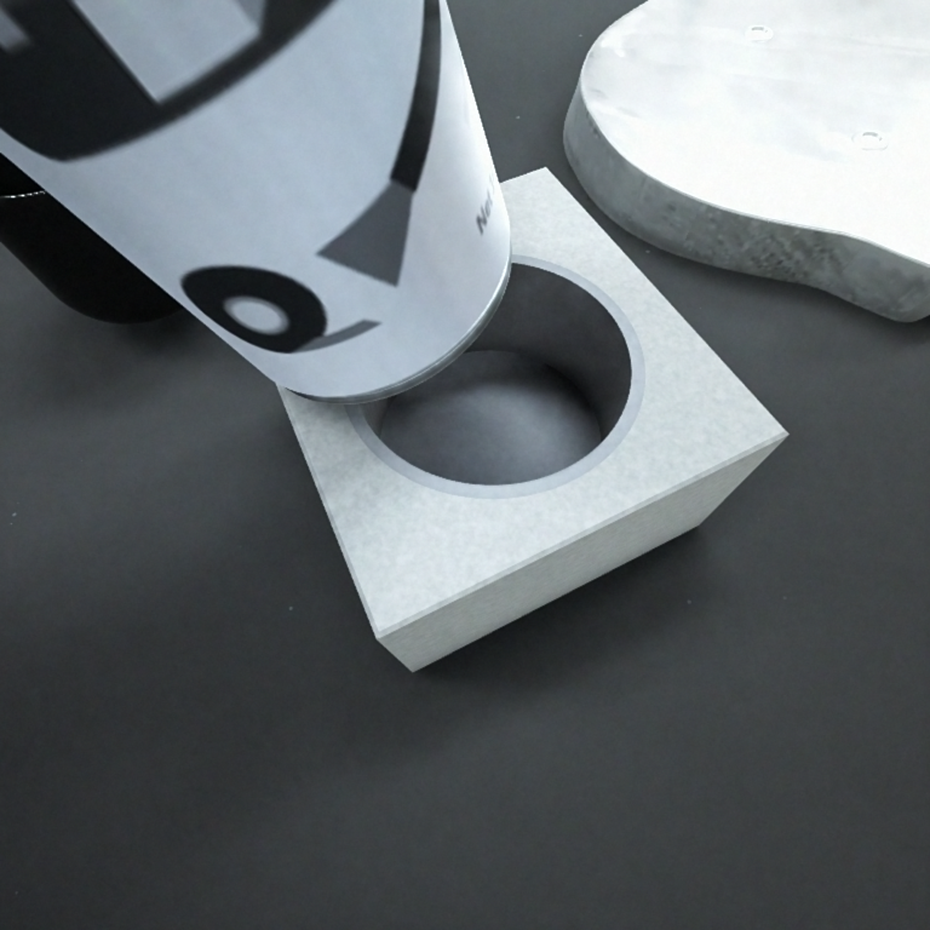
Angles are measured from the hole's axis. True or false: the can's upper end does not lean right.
true
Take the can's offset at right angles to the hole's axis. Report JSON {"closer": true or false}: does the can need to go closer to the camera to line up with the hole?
{"closer": true}
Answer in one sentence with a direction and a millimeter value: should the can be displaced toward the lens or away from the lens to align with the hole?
It should be displaced 12.5 mm toward the lens.
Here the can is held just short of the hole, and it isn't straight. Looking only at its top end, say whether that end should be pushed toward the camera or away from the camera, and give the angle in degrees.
Away from the camera, 2°
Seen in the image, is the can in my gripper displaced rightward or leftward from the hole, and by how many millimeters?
Leftward, 19.7 mm
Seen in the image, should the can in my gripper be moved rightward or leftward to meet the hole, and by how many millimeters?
Rightward, 19.7 mm
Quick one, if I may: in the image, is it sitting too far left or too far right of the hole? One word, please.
left
